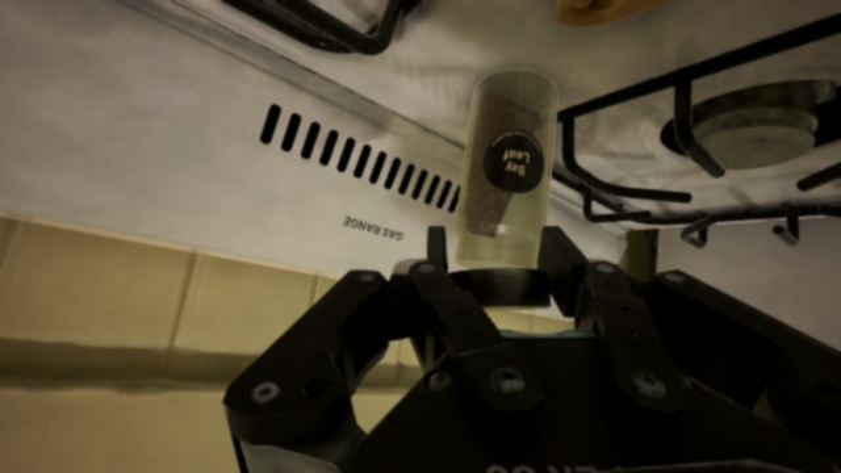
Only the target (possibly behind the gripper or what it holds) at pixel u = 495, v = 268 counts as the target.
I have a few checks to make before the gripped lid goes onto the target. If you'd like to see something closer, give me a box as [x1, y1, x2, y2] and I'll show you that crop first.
[420, 180, 610, 370]
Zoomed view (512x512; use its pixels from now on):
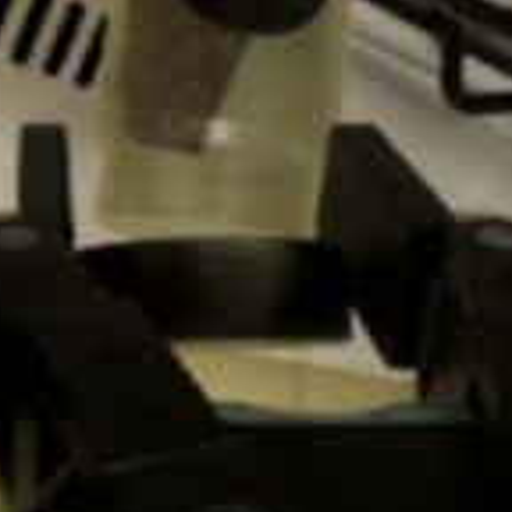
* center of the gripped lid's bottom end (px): (197, 255)
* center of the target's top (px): (202, 237)
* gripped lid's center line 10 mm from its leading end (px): (200, 320)
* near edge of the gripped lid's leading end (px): (199, 235)
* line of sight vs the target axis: 83 deg
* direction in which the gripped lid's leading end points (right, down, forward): [-0.01, -0.97, 0.22]
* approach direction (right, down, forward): [0.15, -0.97, 0.18]
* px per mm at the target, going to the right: 5.9
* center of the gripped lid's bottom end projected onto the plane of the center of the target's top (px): (201, 221)
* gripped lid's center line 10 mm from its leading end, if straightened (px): (189, 319)

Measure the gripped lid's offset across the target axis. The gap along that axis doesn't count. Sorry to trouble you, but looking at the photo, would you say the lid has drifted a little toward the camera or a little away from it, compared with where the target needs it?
toward

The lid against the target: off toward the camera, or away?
toward the camera

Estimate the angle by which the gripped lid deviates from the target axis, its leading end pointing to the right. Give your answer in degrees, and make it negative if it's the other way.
-10
